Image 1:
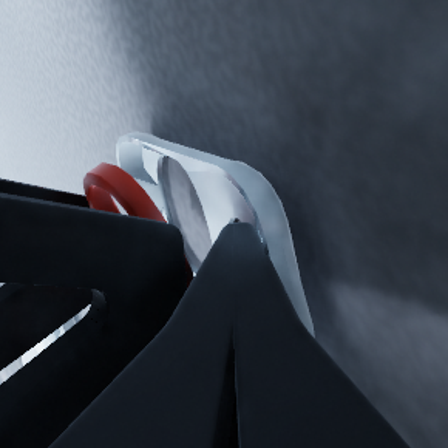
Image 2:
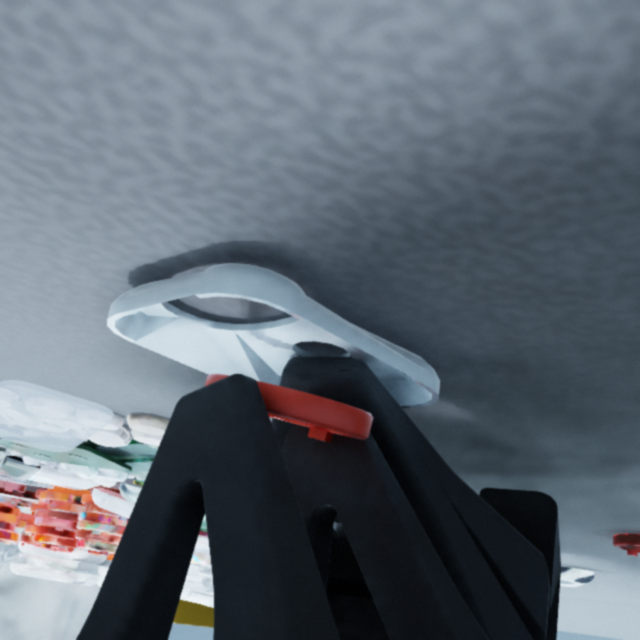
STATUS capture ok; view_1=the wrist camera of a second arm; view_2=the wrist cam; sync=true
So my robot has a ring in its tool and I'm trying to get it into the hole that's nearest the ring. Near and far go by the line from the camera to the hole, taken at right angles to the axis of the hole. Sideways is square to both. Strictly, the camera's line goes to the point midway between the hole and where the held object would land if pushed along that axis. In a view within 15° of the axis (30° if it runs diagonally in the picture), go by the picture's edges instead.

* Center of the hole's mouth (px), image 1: (193, 245)
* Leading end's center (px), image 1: (148, 231)
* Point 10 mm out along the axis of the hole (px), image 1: (142, 271)
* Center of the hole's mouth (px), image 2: (281, 362)
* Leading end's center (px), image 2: (289, 393)
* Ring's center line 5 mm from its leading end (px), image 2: (280, 424)
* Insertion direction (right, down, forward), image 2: [0.14, -0.92, 0.36]
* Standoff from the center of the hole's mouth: 6.4 mm
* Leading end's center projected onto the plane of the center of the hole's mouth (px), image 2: (295, 354)
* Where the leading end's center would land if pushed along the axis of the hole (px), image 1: (180, 215)
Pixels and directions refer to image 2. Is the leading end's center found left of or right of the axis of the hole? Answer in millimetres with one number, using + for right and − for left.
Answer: 2.0
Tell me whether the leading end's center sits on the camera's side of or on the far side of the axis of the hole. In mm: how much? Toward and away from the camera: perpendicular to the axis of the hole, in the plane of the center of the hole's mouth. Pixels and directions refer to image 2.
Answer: Camera's side, 5.1 mm
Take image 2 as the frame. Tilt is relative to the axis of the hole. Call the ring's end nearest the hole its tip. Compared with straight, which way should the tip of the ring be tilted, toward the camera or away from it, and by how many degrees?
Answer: Away from the camera, 12°
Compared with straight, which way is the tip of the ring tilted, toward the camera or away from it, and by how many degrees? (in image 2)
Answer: Toward the camera, 12°
